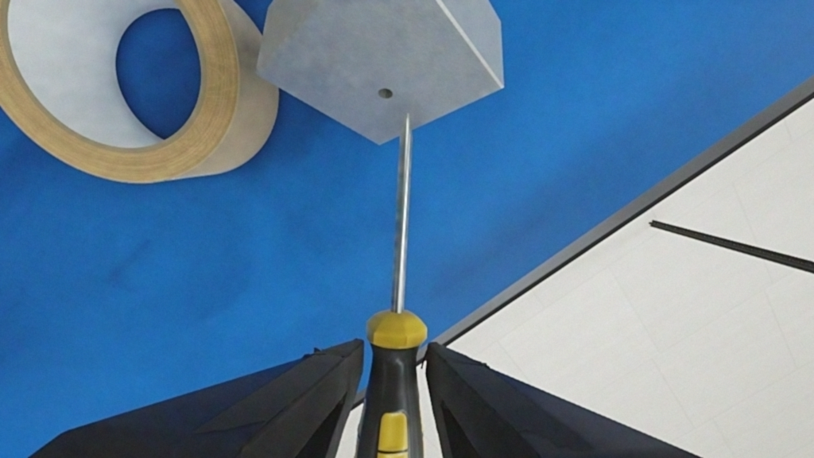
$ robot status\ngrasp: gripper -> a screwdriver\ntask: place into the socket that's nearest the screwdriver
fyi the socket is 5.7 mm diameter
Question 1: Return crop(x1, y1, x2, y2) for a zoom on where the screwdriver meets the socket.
crop(360, 70, 470, 180)
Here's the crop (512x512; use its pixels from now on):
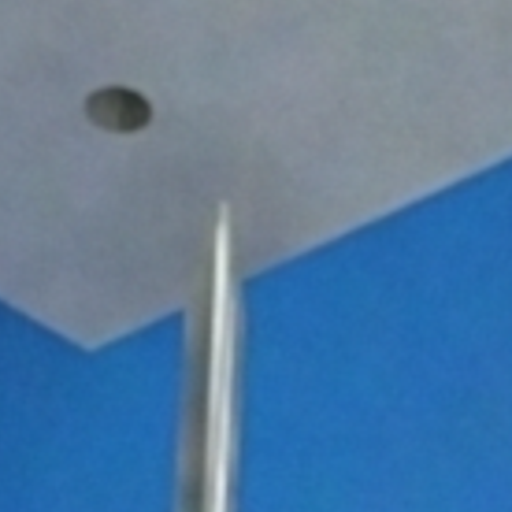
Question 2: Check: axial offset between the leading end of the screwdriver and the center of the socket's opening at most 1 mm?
no
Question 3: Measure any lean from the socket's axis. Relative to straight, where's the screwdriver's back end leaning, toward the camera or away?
It's leaning away from the camera.
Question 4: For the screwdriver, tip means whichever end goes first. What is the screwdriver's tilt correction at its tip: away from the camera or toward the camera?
The tip needs 12° away from the camera.
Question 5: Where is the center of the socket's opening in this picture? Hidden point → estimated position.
[118, 110]
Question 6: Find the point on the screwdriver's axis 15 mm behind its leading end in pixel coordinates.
[210, 386]
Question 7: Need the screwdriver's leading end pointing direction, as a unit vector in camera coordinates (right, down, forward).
[0.06, -1.00, 0.03]
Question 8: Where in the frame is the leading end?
[221, 205]
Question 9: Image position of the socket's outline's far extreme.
[118, 134]
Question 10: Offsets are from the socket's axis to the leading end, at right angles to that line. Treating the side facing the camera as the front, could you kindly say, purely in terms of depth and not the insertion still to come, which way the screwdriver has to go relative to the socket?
Toward the front
